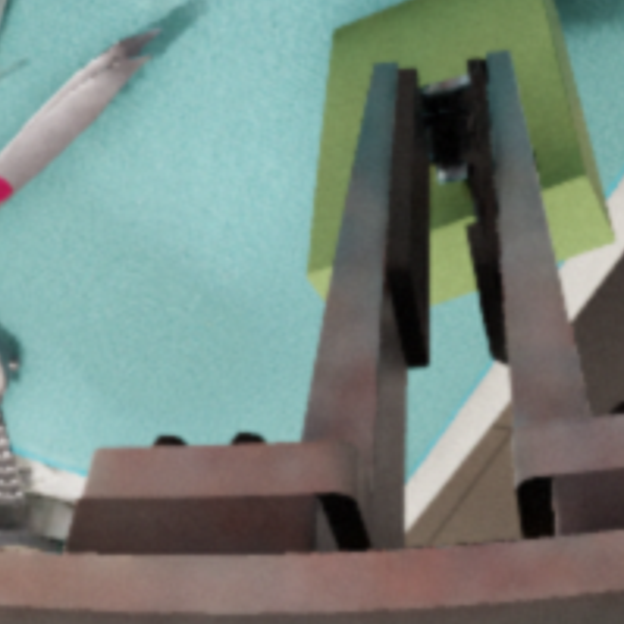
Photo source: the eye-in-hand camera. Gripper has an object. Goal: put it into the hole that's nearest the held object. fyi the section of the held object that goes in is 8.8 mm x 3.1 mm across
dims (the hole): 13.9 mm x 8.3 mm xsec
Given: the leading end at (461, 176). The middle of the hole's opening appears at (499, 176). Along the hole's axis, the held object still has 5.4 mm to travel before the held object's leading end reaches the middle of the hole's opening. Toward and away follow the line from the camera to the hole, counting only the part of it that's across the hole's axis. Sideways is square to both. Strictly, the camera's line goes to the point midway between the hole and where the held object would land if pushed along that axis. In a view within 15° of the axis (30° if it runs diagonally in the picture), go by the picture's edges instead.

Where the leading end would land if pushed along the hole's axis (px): (473, 198)
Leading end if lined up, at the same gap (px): (487, 154)
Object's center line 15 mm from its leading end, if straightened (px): (424, 108)

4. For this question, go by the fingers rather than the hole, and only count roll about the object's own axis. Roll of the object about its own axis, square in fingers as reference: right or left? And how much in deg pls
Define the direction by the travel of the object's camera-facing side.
Right, 6 degrees

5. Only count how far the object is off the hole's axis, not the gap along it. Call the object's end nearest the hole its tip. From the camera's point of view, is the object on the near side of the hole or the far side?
The near side.

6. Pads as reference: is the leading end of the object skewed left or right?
Right

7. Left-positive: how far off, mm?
5.6 mm

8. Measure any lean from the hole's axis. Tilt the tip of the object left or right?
Right
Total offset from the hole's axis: 6.0 mm
